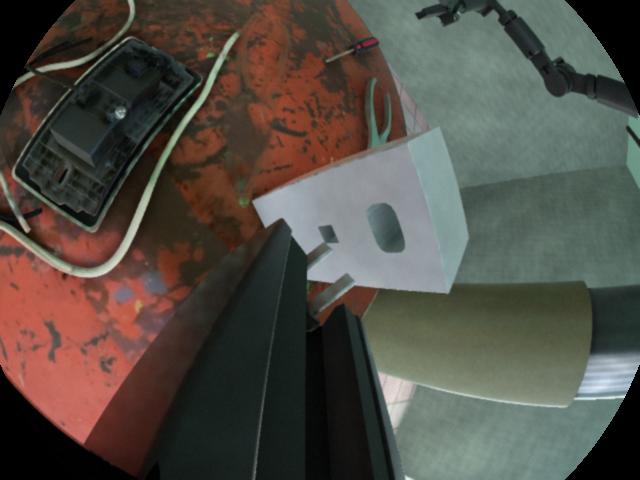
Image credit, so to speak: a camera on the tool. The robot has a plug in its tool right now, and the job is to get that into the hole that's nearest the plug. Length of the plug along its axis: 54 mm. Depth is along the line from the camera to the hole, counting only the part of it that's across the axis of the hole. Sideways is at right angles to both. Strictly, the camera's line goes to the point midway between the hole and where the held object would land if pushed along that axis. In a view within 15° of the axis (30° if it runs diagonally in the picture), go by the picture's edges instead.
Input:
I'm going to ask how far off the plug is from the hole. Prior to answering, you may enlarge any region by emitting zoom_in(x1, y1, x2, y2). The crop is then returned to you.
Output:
zoom_in(250, 110, 460, 320)
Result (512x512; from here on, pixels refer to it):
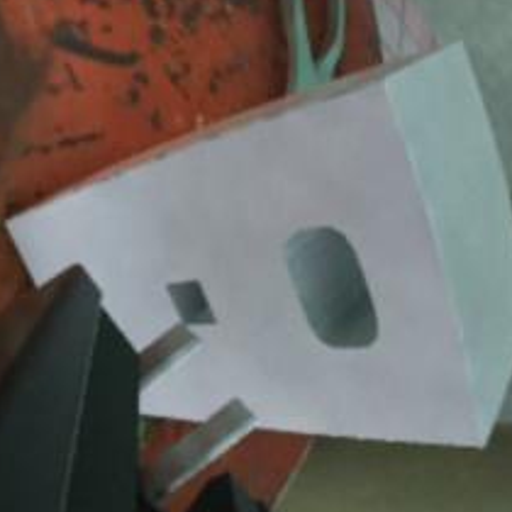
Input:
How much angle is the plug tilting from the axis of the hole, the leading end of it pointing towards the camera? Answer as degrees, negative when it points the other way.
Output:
+32
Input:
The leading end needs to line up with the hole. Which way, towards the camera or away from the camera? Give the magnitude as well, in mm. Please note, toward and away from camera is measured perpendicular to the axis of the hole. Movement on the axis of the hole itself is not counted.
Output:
6.9 mm away
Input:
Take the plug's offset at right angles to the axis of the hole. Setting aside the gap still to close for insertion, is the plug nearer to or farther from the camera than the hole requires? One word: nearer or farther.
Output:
nearer
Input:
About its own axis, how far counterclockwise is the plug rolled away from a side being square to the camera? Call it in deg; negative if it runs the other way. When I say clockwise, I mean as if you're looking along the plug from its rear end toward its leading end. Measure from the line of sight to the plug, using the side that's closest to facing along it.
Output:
-30
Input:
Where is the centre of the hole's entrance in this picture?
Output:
[331, 290]
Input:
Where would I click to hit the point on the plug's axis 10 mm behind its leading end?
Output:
[155, 423]
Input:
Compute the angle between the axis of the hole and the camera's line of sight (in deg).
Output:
40
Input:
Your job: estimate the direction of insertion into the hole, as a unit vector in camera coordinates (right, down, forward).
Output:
[0.63, -0.50, 0.59]
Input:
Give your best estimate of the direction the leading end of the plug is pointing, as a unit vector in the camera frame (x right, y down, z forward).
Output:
[0.79, -0.61, 0.06]
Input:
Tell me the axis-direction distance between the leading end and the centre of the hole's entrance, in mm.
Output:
32.9
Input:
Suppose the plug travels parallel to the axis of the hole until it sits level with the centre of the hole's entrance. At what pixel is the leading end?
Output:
[340, 254]
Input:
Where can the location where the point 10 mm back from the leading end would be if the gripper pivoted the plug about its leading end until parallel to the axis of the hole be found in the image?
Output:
[168, 422]
